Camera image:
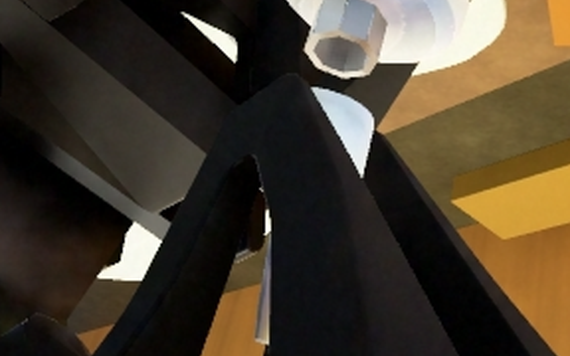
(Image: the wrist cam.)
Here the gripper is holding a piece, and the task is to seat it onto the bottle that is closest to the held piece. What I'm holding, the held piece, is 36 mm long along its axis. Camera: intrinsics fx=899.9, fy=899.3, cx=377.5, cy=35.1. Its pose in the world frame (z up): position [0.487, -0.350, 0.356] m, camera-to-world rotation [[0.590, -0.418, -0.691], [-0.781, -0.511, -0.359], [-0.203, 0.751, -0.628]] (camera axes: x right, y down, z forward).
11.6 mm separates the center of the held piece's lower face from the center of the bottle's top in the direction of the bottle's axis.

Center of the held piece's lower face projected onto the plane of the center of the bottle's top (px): (339, 57)
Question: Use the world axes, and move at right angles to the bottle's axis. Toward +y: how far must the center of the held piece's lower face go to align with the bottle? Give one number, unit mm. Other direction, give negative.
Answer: 0
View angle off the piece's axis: 63 degrees
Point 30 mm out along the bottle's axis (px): (292, 216)
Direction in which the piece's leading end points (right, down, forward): [0.20, -0.82, 0.53]
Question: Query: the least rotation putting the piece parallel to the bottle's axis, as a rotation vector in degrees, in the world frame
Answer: [-4, 5, 0]
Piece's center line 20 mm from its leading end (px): (291, 234)
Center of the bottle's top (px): (340, 55)
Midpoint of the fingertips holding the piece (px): (307, 124)
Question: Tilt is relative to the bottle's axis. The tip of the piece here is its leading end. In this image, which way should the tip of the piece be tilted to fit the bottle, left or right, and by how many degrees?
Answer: Right, 2 degrees
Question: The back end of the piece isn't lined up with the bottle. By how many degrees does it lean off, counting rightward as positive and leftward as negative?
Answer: +2°
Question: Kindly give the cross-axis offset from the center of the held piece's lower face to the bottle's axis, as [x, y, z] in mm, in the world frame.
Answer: [0.5, 0.2, 0.0]
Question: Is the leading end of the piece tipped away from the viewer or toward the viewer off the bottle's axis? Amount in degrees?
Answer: Toward, 7 degrees
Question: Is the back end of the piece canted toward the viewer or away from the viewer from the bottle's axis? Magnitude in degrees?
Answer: Away, 7 degrees
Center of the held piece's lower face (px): (322, 114)
